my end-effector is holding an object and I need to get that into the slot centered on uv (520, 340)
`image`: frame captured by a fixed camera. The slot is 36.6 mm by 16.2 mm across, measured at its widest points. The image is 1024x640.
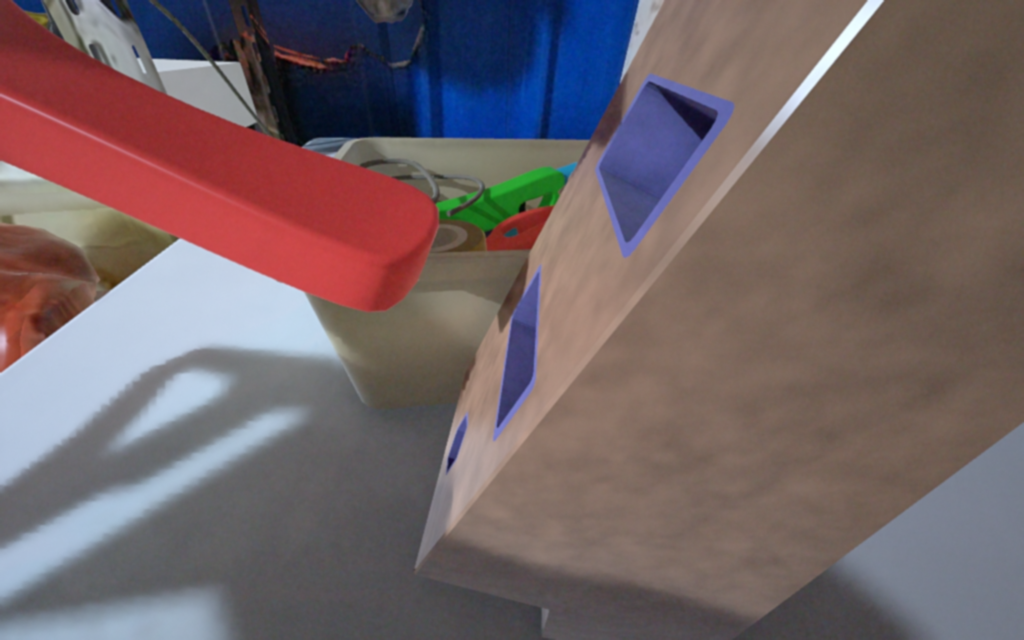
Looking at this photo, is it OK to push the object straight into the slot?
Not yet. Twist the object 2.8° counterclockwise, as seen from its tail end. Shift the object 8.7 mm down in the image and 12.3 mm toward the camera. Then guide it straight in.
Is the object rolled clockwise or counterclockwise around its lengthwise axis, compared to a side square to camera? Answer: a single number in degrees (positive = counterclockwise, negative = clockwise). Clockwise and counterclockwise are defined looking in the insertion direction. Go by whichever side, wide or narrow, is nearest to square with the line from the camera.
-35.5
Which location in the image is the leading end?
(425, 259)
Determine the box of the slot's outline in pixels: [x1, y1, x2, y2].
[495, 269, 539, 431]
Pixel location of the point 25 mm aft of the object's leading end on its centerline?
(319, 212)
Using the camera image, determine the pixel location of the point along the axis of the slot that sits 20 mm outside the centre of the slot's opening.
(432, 305)
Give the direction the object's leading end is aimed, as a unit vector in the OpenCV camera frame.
[0.90, 0.39, 0.21]
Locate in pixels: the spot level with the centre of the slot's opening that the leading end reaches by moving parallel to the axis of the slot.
(524, 301)
